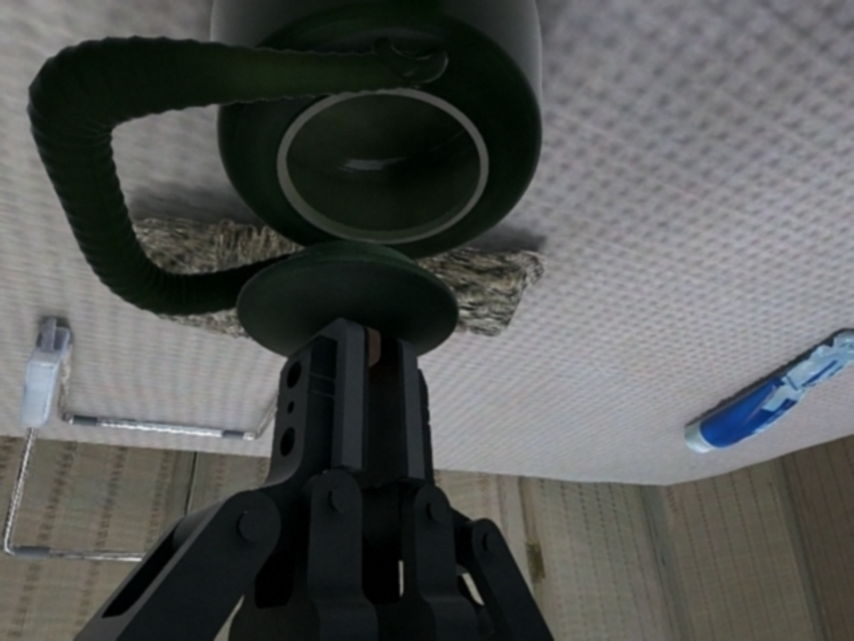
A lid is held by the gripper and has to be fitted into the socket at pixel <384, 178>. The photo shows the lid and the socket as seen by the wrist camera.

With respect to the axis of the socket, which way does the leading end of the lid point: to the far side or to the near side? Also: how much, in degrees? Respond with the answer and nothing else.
near side, 1°

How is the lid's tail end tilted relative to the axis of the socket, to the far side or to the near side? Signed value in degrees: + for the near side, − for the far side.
-1

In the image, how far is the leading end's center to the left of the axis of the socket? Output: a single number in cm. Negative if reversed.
0.97

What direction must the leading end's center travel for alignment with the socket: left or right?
right

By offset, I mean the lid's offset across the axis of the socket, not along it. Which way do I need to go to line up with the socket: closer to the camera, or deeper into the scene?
Closer to the camera.

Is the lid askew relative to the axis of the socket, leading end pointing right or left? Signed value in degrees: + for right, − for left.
1

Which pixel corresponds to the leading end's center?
[351, 284]

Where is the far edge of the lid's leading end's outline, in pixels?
[354, 319]

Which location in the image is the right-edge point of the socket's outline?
[480, 180]

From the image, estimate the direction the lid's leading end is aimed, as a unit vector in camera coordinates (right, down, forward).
[-0.05, -0.87, 0.48]

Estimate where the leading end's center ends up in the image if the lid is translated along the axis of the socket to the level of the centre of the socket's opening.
[352, 236]

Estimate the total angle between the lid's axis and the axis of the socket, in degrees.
2°
